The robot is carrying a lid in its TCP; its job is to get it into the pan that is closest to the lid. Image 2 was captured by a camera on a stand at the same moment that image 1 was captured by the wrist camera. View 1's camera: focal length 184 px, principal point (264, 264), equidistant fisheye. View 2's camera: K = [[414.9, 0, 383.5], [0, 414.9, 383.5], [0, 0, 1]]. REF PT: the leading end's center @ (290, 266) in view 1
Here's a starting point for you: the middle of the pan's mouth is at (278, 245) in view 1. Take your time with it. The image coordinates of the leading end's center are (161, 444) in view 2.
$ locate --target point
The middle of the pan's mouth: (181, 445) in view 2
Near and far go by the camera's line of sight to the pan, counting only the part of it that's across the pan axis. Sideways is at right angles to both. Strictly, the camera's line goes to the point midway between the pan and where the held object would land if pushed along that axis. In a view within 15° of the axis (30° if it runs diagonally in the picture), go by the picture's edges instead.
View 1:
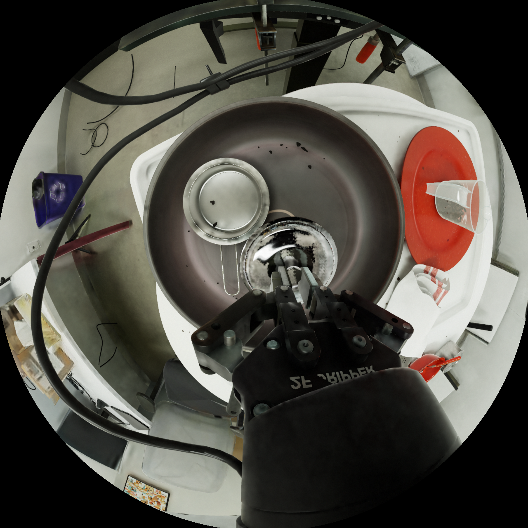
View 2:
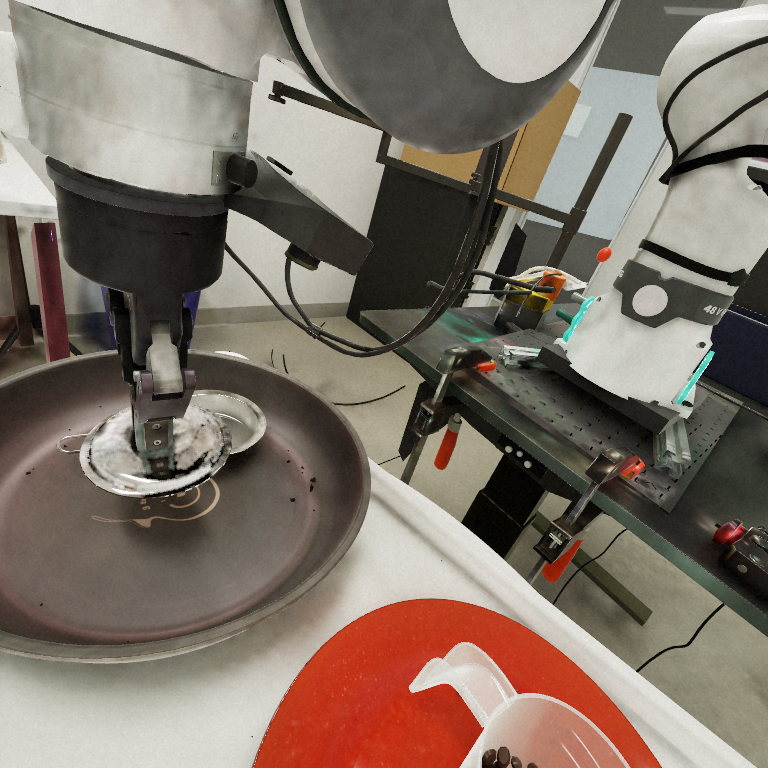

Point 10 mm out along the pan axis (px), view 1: (279, 248)
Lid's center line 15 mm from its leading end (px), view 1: (292, 274)
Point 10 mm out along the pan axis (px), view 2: (182, 435)
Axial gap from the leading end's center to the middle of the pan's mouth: 13.7 mm
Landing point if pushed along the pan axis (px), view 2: (161, 458)
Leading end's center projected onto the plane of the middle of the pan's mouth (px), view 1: (288, 261)
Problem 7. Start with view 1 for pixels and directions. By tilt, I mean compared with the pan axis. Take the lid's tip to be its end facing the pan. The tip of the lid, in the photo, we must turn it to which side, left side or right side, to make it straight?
right
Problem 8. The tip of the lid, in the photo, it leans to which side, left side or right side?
left
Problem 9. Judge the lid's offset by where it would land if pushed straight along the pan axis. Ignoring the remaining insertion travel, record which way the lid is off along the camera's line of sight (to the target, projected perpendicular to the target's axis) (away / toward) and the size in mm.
Away, 18.9 mm
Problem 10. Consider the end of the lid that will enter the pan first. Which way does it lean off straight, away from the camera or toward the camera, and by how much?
Toward the camera, 5°
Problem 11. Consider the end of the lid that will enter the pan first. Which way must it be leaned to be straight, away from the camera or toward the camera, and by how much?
Away from the camera, 5°
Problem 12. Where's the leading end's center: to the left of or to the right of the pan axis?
Right
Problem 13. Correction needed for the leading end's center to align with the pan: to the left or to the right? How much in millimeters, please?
Left, 5.8 mm
